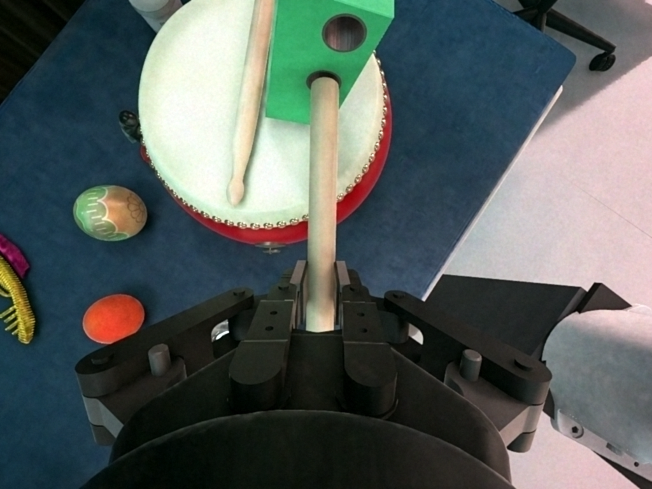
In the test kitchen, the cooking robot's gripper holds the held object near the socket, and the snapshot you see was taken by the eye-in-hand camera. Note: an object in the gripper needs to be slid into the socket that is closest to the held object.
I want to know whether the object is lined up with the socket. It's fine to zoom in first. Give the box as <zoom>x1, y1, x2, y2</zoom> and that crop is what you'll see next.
<zoom>270, 10, 420, 160</zoom>
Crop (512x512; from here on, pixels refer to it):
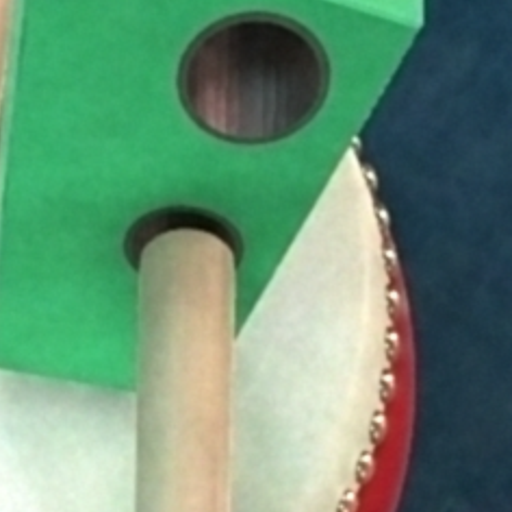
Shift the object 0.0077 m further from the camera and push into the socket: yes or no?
No. Swing the object's tail end 6 deg nearer to the camera, pivoting on its leading end. Then make that move, and push it straight in.
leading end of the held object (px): (187, 247)
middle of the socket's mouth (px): (183, 249)
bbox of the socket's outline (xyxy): [131, 211, 236, 283]
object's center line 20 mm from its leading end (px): (185, 365)
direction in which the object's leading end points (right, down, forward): [0.02, -1.00, -0.03]
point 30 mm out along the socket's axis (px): (179, 409)
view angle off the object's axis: 60 deg
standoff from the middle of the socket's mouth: 0.0052 m
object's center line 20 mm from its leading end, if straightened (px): (184, 359)
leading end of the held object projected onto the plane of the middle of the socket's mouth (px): (188, 219)
